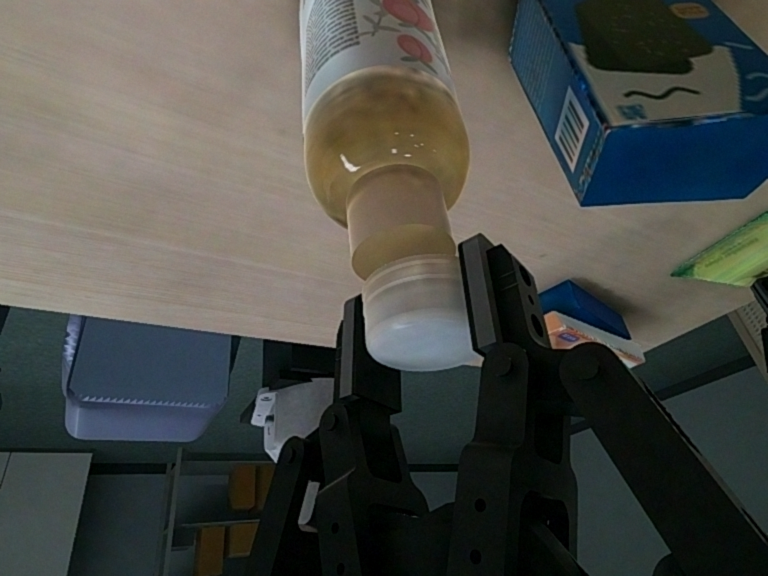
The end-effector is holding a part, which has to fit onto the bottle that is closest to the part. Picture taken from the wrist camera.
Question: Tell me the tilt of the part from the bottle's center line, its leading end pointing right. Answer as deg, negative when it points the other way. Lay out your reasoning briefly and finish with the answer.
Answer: Leading end at (424, 290)
20 mm back along its center line: (430, 346)
If it were straight, that would be at (435, 345)
The difference has a component of 4.5 px left
At about 3.3 px/mm, that's 4.5 / 3.3 = 1.4 mm
Its rear end leans asin(1.4 / 20) = 4° that way, so its leading end points right
Final answer: 4
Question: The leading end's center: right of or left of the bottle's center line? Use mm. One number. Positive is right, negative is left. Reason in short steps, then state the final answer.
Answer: Leading end at (424, 290), bottle at (404, 258)
Gap along the axis ≈ 11.5 mm
Pushed straight on, it lands at (419, 261)
Its miss has a component of 14.2 px right
Scale that way ≈ 2.97 px/mm
Offset = 14.2 / 2.97 = 4.8 mm
Final answer: 4.8
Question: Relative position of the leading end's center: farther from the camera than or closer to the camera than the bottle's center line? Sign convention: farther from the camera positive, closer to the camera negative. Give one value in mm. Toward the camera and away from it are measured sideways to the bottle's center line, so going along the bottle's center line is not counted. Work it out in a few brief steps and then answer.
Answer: Leading end at (424, 290), bottle at (404, 258)
Gap along the axis ≈ 11.5 mm
Pushed straight on, it lands at (419, 261)
Its miss has a component of 6.1 px farther from the camera
Scale that way ≈ 1.7 px/mm
Offset = 6.1 / 1.7 = 3.6 mm
Final answer: 3.6
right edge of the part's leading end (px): (488, 282)
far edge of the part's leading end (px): (429, 319)
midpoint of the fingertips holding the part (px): (425, 294)
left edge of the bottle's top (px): (352, 268)
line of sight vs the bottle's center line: 55°
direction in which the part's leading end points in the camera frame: [-0.05, -0.85, 0.53]
